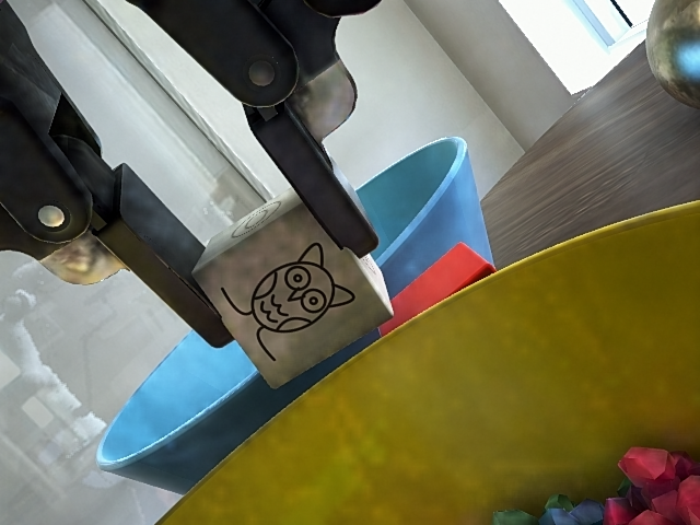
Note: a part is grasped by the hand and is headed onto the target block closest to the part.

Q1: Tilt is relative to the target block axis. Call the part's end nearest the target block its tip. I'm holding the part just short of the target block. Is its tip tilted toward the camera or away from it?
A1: Away from the camera.

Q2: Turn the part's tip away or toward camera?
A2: toward

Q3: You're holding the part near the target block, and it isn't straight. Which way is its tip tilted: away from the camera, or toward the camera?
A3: away

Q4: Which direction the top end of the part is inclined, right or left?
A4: It is inclined to the right.

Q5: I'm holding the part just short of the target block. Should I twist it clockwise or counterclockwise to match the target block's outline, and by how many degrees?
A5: Counterclockwise, 4 degrees.

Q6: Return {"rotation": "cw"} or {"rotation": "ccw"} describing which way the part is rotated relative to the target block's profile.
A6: {"rotation": "cw"}

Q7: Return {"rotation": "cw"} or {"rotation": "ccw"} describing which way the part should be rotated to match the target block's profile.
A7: {"rotation": "ccw"}

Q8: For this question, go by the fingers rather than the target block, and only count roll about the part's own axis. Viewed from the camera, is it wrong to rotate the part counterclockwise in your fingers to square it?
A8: Yes

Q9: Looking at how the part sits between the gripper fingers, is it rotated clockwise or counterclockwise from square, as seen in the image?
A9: Counterclockwise

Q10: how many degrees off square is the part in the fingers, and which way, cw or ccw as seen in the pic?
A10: 2° ccw

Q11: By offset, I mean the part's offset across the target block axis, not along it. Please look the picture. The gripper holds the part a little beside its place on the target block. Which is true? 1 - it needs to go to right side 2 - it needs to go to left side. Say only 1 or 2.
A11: 1

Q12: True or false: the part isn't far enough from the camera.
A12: True

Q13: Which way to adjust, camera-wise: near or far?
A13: Far.

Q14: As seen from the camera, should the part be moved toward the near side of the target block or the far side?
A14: far
